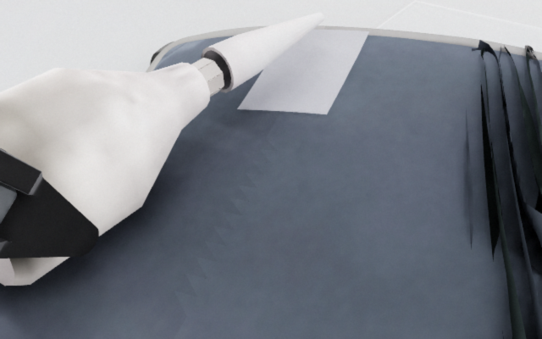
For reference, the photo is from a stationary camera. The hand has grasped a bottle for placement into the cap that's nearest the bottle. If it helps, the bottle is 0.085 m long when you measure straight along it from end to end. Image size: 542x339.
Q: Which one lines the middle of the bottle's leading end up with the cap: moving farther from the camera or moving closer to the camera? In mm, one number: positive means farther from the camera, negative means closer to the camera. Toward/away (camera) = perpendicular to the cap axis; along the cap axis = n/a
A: -2
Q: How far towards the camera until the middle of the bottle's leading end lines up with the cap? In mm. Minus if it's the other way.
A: 2
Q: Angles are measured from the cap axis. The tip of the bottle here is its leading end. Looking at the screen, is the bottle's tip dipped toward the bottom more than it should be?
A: No
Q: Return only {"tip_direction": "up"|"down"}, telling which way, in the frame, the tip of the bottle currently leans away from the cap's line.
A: {"tip_direction": "up"}
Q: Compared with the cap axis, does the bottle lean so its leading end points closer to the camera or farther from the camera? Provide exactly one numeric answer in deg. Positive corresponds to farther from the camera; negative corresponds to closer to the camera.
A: 6
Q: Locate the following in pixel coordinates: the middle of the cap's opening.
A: (217, 70)
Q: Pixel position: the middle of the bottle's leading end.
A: (210, 75)
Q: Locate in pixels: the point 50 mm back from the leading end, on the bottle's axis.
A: (84, 147)
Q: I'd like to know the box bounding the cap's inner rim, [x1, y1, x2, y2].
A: [203, 50, 231, 89]
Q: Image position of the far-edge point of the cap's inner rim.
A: (207, 75)
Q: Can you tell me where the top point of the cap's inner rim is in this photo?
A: (207, 51)
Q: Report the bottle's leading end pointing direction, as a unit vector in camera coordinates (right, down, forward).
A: [0.62, -0.49, 0.61]
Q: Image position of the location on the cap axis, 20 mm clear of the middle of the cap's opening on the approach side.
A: (167, 95)
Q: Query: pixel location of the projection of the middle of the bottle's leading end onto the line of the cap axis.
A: (213, 72)
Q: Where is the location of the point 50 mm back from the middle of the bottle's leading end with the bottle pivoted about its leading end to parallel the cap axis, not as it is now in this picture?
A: (74, 145)
